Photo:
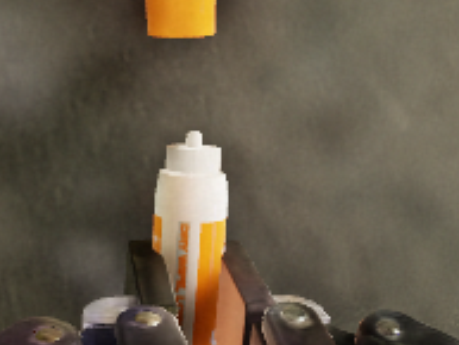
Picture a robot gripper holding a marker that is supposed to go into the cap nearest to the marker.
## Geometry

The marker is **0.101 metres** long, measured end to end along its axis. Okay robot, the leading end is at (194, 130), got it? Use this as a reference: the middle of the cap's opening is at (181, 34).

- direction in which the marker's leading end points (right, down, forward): [0.04, -0.99, -0.15]
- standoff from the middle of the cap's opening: 0.0223 m
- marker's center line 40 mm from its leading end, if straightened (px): (193, 285)
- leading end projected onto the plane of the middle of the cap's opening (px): (193, 35)
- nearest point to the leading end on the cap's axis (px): (182, 127)
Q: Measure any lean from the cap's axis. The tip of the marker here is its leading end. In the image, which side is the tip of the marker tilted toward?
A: Right
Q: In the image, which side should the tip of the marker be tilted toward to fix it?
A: Left
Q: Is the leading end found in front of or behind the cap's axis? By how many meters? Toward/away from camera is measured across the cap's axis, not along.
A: Hard to tell from this view: somewhere between 0.0080 m in front and 0.0180 m behind. I'd look again from closer, or from another side.
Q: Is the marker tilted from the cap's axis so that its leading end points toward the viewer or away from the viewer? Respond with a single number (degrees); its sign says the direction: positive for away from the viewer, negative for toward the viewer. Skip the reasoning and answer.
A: +9
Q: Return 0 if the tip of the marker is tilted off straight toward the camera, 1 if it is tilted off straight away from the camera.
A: 1
